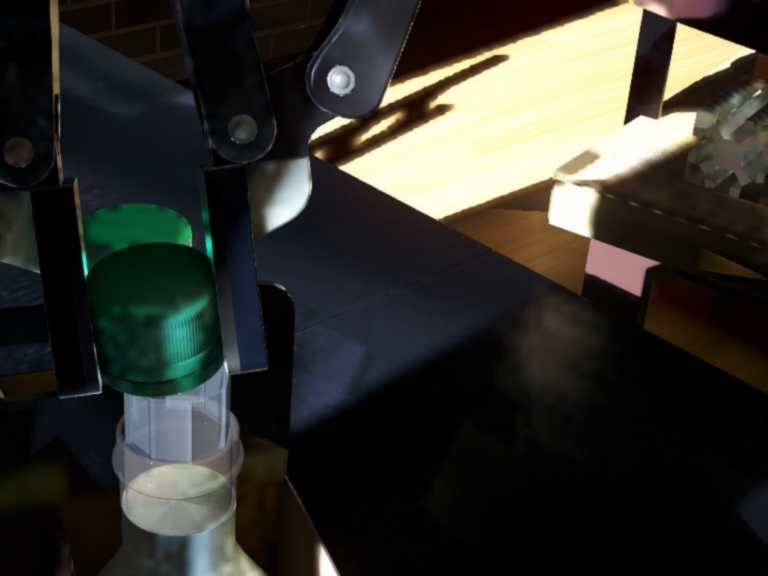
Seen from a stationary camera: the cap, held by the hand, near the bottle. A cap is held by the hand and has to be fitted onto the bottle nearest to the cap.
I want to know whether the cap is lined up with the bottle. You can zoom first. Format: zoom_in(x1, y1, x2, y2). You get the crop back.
zoom_in(50, 240, 280, 470)
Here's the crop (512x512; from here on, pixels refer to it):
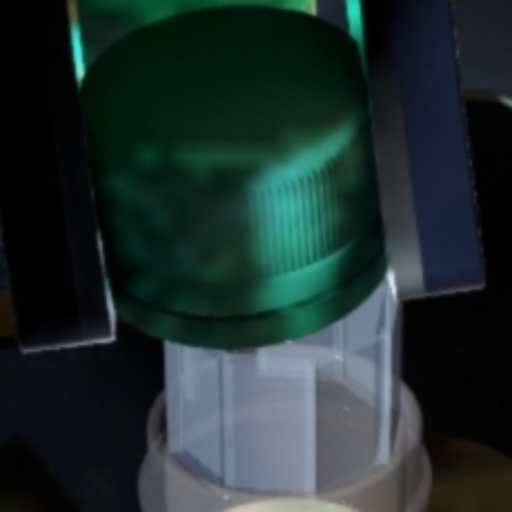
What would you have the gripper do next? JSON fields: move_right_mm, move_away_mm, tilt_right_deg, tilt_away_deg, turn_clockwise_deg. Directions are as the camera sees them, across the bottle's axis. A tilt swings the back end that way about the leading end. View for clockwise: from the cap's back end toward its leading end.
{"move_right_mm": 3.0, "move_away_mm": 0.9, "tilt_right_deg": 5, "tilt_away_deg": 7, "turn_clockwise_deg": 0}
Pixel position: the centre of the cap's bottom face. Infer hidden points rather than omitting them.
[246, 252]
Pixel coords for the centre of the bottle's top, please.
[282, 301]
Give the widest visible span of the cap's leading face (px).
299
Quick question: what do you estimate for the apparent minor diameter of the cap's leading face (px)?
187
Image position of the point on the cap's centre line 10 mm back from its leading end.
[234, 160]
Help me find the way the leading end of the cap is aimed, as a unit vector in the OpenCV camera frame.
[0.00, 0.80, 0.61]
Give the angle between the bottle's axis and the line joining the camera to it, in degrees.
56
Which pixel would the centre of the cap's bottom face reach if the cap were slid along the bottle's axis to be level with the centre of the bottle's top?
[247, 307]
